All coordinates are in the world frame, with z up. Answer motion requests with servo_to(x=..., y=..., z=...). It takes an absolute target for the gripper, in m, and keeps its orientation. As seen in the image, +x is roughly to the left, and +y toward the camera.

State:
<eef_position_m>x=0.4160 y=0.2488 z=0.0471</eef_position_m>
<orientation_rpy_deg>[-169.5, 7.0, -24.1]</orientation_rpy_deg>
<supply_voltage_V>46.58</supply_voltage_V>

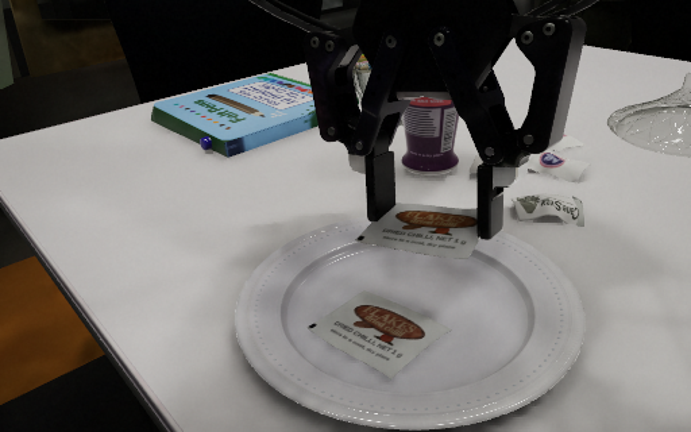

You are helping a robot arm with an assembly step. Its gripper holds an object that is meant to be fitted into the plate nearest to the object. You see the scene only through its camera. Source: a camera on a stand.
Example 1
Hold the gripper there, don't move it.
servo_to(x=0.4160, y=0.2488, z=0.0471)
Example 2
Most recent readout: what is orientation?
[-169.5, 7.0, -24.1]
